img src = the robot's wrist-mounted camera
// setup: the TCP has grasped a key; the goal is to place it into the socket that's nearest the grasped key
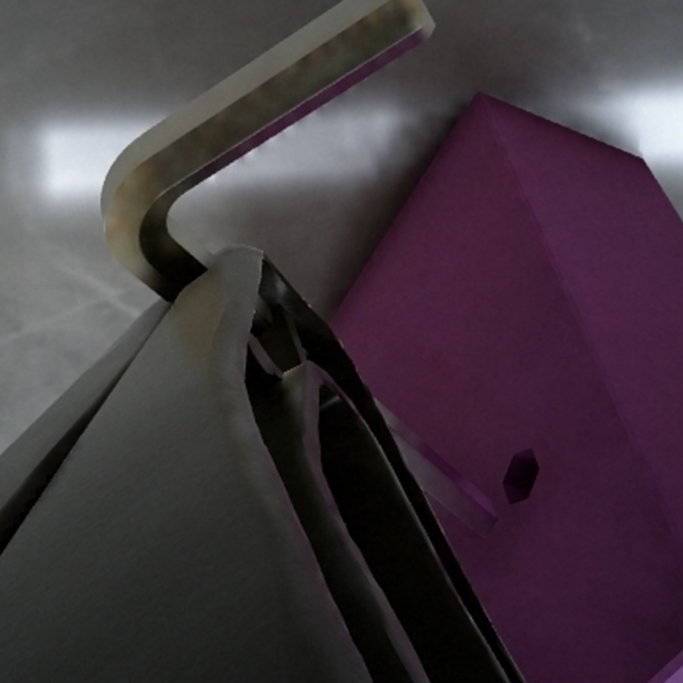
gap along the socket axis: 3.8 mm
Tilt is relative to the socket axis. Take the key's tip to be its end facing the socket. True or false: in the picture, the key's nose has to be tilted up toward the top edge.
True
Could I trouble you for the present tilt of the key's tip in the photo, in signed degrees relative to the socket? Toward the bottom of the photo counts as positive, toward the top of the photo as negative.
+13°
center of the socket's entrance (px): x=520, y=476
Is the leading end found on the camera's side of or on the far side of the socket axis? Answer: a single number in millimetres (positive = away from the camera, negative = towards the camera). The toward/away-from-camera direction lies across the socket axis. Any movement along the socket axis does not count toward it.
-0.8
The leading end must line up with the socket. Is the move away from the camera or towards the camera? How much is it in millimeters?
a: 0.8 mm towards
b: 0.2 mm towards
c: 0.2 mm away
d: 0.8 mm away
d
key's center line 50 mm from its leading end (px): x=198, y=275
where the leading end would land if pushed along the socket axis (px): x=511, y=530
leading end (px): x=478, y=520
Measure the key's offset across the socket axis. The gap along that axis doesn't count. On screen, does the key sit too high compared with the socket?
No
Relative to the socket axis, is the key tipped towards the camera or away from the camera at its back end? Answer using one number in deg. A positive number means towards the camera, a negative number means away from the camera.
32
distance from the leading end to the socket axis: 5.4 mm
